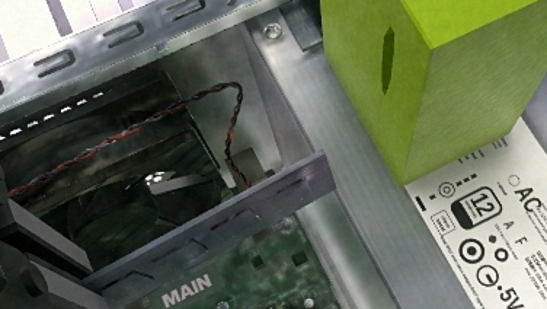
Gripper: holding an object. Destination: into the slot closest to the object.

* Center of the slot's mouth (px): (387, 63)
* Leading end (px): (330, 170)
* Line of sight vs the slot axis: 75°
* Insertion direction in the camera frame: [0.89, -0.43, 0.17]
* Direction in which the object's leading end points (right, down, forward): [0.87, -0.48, 0.10]
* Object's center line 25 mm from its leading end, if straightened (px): (229, 218)
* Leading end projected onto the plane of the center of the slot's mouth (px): (409, 132)
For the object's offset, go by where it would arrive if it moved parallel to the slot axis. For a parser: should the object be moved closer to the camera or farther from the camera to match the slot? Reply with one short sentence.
It should be moved closer to the camera.
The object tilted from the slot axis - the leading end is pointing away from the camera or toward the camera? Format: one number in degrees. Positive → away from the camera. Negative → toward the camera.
-4
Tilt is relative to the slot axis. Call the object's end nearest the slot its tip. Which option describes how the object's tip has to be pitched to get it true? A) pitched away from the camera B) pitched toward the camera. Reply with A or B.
A
